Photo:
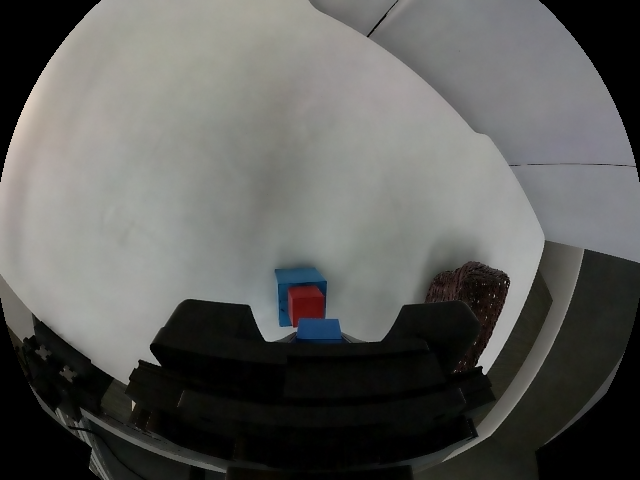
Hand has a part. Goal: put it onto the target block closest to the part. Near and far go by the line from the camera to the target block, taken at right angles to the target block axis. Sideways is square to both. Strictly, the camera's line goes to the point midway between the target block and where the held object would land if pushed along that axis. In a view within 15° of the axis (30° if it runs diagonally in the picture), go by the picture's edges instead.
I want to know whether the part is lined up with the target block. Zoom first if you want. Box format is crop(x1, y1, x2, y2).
crop(250, 280, 350, 380)
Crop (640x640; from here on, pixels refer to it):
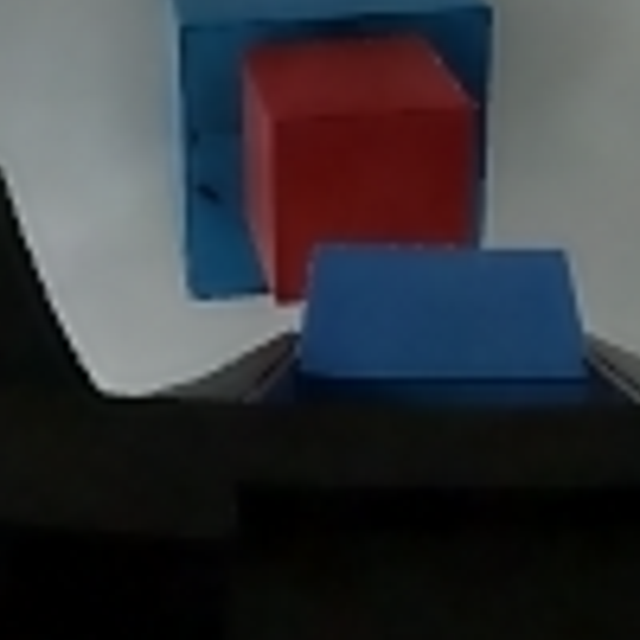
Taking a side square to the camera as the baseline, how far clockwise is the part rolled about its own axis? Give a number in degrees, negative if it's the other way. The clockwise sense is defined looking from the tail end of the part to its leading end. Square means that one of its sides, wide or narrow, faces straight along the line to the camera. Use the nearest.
2
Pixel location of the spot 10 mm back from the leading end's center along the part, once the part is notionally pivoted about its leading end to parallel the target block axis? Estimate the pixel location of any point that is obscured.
(458, 395)
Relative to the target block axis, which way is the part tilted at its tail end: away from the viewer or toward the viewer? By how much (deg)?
7° toward
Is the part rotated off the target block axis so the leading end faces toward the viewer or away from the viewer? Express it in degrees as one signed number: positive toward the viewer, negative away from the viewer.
-7
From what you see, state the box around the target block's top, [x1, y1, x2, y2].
[270, 103, 478, 309]
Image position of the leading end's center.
(435, 349)
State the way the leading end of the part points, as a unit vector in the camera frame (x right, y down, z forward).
[-0.01, -0.13, 0.99]
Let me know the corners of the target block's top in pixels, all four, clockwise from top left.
(270, 119), (478, 103), (471, 288), (274, 309)
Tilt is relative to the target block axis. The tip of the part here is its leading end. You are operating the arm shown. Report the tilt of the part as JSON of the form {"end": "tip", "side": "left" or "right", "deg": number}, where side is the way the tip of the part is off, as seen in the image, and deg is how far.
{"end": "tip", "side": "right", "deg": 13}
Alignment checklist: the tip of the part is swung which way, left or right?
right
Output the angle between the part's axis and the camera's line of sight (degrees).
32
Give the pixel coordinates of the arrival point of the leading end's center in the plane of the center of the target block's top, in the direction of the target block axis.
(373, 221)
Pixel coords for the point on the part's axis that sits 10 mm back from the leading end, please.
(436, 395)
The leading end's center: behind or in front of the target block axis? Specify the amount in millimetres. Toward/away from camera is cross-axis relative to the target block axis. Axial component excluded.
1.8 mm behind
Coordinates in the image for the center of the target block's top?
(374, 208)
